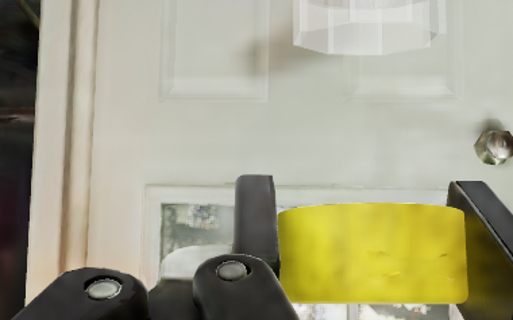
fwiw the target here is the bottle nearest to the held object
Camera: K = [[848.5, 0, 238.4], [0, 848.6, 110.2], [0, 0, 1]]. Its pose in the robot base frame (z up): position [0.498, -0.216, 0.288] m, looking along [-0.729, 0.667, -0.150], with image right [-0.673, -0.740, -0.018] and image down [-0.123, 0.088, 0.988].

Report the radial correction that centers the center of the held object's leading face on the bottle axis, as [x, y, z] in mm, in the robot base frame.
[1.4, -0.8, 0.0]

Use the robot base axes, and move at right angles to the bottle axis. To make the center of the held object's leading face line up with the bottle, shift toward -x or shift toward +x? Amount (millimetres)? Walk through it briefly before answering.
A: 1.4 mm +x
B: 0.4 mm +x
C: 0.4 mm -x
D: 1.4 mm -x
Move to the right ≈ -0.1 mm, along [-0.55, -0.83, 0.00]
Move away from the viewer ≈ -1.6 mm, along [-0.83, 0.55, 0.00]
x: -0.1 × -0.55 + -1.6 × -0.83 = 1.4 mm
So: A

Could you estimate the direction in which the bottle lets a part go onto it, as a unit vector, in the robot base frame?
[0.00, 0.00, -1.00]

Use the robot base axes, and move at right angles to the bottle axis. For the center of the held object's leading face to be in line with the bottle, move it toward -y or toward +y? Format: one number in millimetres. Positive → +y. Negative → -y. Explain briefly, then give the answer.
Move to the right ≈ -0.1 mm, along [-0.55, -0.83, 0.00]
Move away from the viewer ≈ -1.6 mm, along [-0.83, 0.55, 0.00]
y: -0.1 × -0.83 + -1.6 × 0.55 = -0.8 mm
So: -0.8

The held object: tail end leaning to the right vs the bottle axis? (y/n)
yes

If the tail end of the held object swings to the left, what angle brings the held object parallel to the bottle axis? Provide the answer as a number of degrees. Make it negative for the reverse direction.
+2

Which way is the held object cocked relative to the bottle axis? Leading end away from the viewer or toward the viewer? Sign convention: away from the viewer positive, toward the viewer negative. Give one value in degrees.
+5

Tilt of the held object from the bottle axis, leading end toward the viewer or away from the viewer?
away

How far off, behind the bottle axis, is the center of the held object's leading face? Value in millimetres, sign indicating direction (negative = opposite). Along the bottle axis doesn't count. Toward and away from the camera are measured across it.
+1.6
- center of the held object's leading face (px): (369, 214)
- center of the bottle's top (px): (367, 40)
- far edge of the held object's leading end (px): (369, 223)
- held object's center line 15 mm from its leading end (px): (371, 296)
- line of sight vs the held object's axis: 83°
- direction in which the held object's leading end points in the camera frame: [0.00, -0.97, 0.23]
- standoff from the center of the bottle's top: 32.8 mm
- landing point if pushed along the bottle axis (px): (368, 42)
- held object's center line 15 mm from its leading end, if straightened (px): (369, 296)
